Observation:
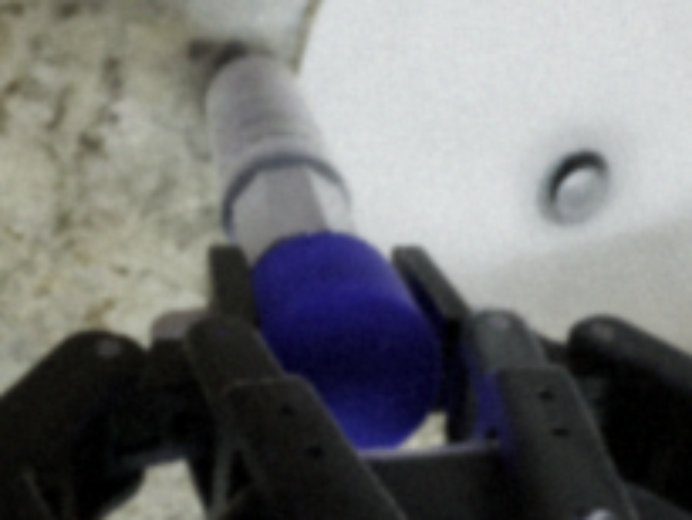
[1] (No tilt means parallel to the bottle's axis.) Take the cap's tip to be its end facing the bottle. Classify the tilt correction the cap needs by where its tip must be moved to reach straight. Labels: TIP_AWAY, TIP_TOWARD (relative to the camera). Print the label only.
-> TIP_TOWARD

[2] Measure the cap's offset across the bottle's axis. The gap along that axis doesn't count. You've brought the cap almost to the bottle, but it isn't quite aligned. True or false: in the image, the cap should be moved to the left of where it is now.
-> True

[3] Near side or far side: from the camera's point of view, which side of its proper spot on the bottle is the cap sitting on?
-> Near side

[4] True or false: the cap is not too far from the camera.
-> True
